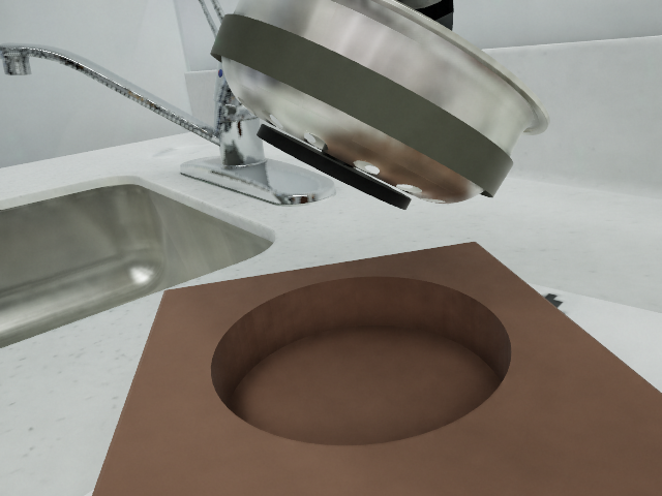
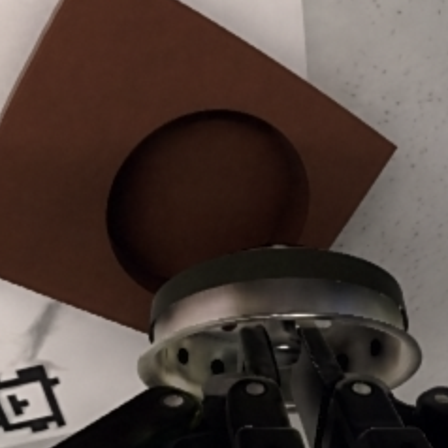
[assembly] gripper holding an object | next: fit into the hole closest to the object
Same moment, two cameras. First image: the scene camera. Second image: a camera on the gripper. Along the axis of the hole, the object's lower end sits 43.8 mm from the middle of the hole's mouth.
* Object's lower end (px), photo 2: (276, 280)
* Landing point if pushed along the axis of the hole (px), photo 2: (234, 221)
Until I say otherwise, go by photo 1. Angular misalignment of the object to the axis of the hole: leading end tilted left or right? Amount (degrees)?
32° left
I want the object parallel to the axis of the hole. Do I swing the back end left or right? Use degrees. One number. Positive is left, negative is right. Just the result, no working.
+32
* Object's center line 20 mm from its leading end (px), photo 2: (278, 339)
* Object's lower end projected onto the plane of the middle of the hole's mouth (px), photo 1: (348, 322)
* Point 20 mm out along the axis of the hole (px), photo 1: (350, 271)
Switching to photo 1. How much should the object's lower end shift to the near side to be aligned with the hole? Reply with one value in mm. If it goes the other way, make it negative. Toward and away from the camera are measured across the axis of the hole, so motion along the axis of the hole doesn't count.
+9
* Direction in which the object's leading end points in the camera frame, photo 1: [-0.44, 0.88, 0.18]
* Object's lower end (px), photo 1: (332, 172)
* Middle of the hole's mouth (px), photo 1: (357, 339)
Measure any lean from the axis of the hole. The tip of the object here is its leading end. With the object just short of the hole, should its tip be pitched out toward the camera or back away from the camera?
Back away from the camera
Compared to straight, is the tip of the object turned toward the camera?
Yes
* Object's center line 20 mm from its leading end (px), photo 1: (368, 98)
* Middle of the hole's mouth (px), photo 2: (212, 213)
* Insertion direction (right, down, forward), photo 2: [-0.21, -0.49, 0.85]
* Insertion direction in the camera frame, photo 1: [0.10, 0.92, 0.37]
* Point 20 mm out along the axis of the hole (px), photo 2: (228, 236)
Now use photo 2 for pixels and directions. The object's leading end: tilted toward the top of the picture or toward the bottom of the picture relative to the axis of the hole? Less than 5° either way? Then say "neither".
Up
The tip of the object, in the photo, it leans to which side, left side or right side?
right
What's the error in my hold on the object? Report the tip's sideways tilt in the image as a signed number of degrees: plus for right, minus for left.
13°
